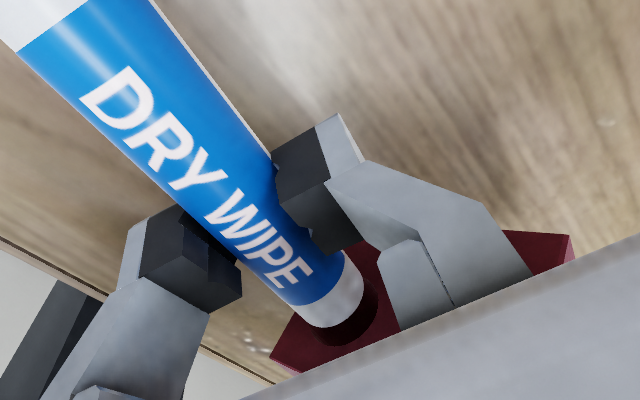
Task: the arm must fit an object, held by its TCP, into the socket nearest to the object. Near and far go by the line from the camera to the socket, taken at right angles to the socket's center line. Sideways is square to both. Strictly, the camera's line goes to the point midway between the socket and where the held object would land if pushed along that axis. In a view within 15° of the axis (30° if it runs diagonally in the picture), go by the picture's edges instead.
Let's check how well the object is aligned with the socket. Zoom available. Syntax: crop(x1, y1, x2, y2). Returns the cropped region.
crop(140, 80, 460, 400)
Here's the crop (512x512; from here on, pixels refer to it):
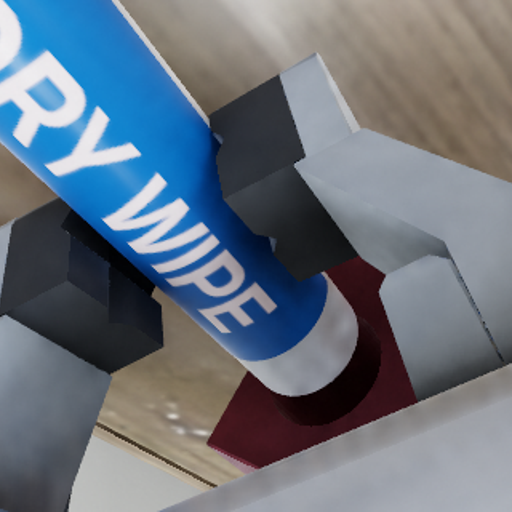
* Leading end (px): [306, 342]
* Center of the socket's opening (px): [323, 365]
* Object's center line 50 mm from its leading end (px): [107, 123]
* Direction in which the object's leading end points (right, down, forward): [0.46, 0.64, 0.61]
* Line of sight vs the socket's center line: 42°
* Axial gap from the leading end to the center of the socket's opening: 6.6 mm
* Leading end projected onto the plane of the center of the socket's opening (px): [325, 363]
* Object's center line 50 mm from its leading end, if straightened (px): [97, 116]
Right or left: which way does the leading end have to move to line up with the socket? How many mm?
Left, 0.5 mm
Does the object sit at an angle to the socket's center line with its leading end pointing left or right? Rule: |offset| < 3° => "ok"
ok
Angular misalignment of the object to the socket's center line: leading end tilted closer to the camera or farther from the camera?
Farther
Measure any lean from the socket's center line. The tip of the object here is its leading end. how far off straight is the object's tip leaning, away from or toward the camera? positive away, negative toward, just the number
+4°
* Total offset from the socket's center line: 0.5 mm
